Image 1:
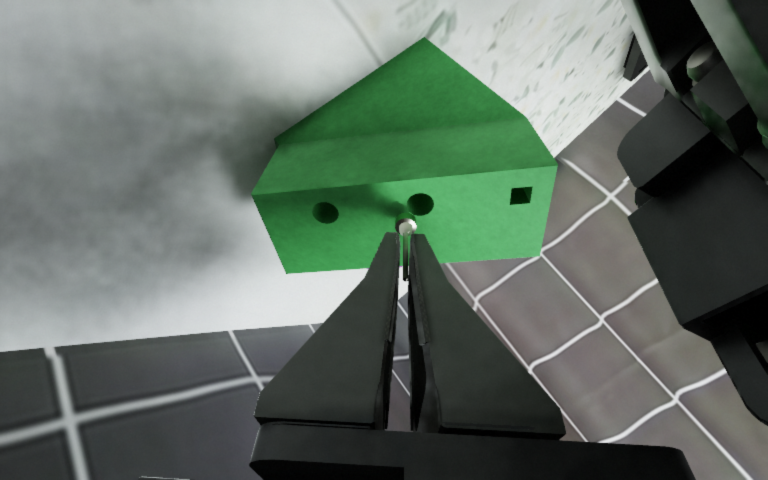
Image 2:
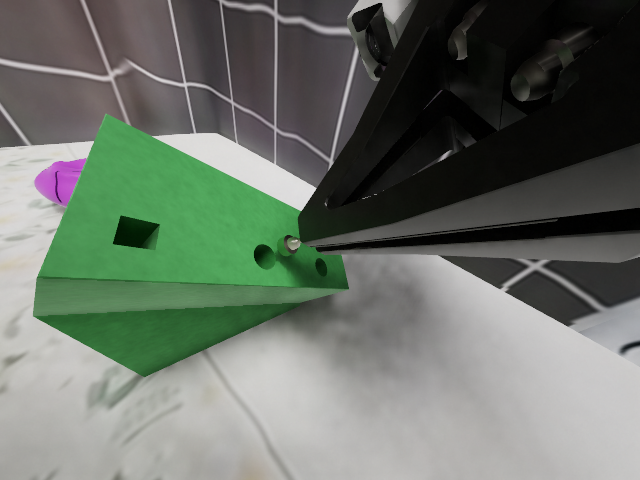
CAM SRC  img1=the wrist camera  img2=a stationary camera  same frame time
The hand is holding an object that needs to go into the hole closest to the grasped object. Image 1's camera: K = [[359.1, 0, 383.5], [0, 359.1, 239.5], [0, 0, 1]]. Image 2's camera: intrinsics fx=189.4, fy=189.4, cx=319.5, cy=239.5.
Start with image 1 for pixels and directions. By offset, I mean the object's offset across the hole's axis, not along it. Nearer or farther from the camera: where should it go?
nearer
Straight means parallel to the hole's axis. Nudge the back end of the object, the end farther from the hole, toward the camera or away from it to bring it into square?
Away from it
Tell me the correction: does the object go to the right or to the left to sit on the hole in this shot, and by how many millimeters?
To the right, 6.0 millimeters
